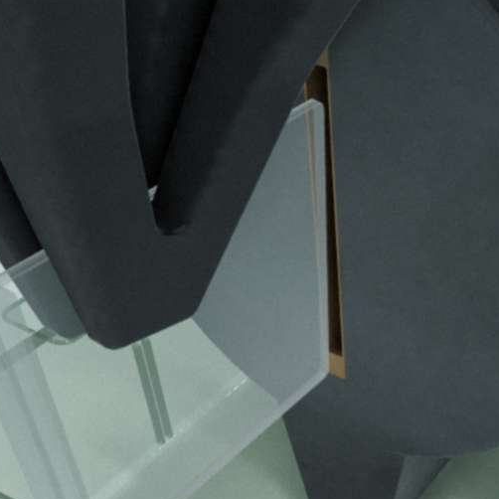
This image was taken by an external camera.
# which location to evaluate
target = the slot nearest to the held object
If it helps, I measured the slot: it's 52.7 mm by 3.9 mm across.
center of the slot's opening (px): (325, 228)
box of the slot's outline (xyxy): [304, 62, 342, 357]
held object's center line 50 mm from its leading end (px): (71, 439)
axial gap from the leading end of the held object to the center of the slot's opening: 9 mm
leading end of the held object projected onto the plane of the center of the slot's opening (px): (354, 229)
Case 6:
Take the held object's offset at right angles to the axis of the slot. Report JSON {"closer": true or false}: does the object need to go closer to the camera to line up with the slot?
{"closer": false}
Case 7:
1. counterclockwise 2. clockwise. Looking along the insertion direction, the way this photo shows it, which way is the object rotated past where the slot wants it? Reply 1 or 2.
2
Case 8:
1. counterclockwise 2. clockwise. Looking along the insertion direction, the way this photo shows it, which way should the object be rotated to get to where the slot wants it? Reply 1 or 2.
1
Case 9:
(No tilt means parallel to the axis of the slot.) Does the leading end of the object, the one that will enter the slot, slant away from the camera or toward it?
toward
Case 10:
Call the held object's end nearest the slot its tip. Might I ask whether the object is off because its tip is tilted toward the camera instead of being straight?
Yes
